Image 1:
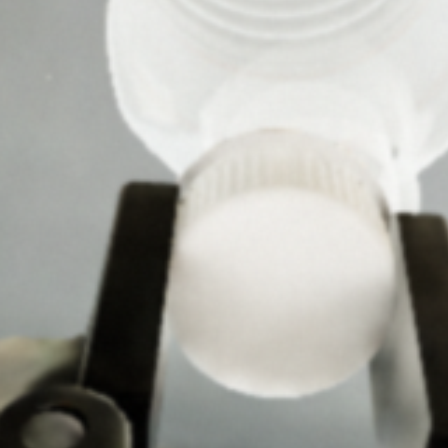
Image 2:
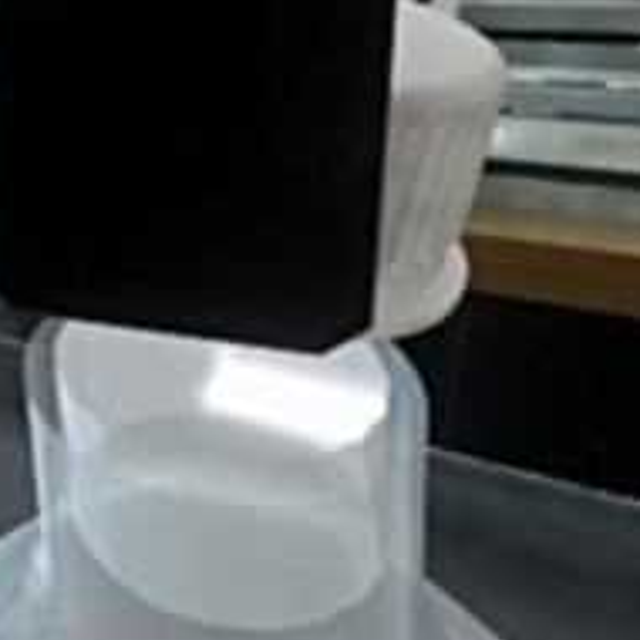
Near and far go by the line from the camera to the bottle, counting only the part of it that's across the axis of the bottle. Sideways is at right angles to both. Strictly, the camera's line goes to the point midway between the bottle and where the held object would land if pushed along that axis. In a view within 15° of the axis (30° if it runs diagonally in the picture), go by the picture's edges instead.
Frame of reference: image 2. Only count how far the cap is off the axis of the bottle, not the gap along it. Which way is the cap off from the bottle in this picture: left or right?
right
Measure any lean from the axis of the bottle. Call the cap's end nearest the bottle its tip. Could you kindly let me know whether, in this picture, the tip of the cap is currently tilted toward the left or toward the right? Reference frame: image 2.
The tip is tilted toward the left.
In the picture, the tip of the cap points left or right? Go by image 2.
left
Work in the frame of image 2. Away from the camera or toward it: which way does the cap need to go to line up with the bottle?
toward
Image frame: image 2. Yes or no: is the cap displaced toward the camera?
No
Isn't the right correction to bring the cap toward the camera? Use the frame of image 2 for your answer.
Yes
